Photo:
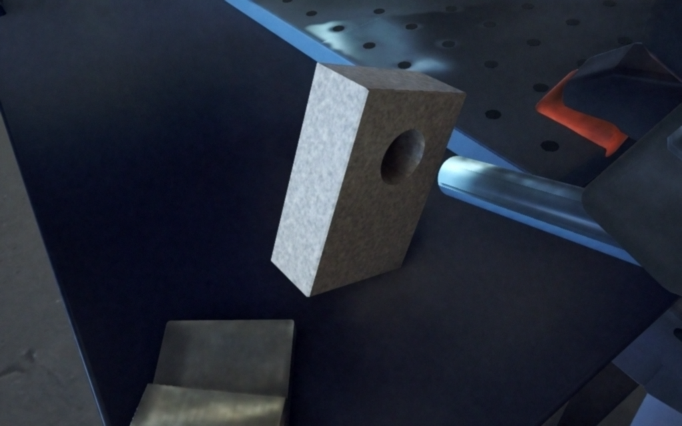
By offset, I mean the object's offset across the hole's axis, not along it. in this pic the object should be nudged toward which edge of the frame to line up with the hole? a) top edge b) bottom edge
b
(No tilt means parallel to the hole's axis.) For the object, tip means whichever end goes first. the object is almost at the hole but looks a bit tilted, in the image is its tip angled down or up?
its tip is angled down.
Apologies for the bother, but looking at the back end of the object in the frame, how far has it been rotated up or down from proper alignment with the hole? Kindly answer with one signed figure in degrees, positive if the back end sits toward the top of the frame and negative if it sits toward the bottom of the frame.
+9°
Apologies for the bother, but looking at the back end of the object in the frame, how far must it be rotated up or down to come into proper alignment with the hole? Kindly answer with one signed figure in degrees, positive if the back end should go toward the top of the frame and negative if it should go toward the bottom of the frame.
-9°
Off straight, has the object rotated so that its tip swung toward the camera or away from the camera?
Away from the camera
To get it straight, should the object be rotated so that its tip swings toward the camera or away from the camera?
Toward the camera
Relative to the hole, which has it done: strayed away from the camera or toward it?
away
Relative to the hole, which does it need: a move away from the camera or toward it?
toward
